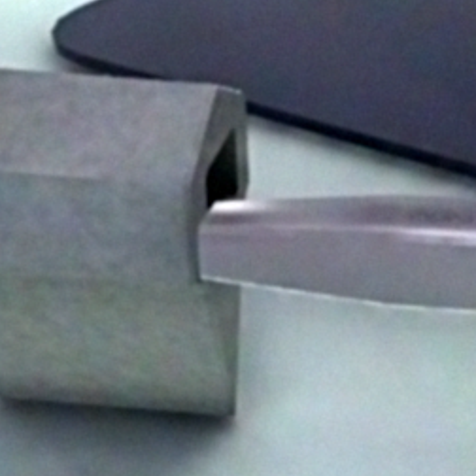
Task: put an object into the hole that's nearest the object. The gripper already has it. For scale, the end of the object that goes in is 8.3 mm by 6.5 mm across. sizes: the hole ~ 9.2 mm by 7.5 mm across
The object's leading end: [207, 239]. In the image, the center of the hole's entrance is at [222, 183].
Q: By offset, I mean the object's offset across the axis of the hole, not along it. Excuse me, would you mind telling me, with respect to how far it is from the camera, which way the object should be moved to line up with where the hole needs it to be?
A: Farther from the camera
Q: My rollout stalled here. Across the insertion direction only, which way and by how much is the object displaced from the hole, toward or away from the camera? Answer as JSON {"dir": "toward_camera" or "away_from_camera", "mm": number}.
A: {"dir": "toward_camera", "mm": 6.2}
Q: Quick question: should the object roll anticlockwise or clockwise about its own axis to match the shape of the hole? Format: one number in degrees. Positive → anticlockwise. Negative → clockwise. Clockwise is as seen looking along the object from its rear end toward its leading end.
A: 9
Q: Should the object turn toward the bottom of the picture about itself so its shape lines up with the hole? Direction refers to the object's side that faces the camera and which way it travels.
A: Yes
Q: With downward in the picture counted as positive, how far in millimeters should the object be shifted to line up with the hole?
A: -4.9 mm
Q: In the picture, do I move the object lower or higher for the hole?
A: Move it higher in the picture.
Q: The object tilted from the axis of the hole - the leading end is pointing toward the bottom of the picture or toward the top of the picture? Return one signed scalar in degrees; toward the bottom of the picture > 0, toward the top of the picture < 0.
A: 1
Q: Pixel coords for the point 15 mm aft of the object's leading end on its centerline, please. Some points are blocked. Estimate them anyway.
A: [385, 248]
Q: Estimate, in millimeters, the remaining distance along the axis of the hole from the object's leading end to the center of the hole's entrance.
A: 0.9 mm
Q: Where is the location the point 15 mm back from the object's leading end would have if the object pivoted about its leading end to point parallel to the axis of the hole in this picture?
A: [385, 253]
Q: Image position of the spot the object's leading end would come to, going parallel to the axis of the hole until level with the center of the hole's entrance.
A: [196, 238]
